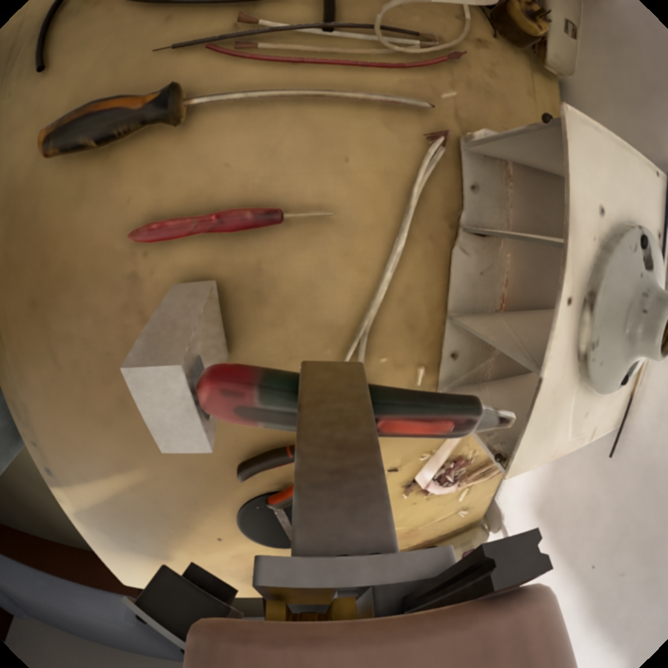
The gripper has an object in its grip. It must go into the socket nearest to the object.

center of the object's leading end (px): (203, 389)
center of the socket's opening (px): (203, 388)
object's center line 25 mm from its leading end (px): (253, 397)
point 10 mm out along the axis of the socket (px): (222, 387)
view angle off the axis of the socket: 74°
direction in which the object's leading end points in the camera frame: [-0.99, -0.10, 0.02]
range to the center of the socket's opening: 16.0 cm
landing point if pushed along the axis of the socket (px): (198, 389)
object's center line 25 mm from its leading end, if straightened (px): (255, 386)
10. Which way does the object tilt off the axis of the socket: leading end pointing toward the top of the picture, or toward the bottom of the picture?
up
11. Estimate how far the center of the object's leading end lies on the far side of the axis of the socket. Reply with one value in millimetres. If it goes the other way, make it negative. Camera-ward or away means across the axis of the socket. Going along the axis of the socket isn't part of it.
-8
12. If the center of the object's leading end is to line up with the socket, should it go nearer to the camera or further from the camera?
further
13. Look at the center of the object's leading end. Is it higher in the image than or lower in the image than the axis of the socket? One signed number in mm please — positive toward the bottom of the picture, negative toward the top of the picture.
0
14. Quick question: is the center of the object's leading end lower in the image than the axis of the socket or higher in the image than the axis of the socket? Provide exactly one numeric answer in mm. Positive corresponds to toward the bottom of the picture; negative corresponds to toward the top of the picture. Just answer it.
0
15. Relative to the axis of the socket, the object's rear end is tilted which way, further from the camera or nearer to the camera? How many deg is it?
9° nearer
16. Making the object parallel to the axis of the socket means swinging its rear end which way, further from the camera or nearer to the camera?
further
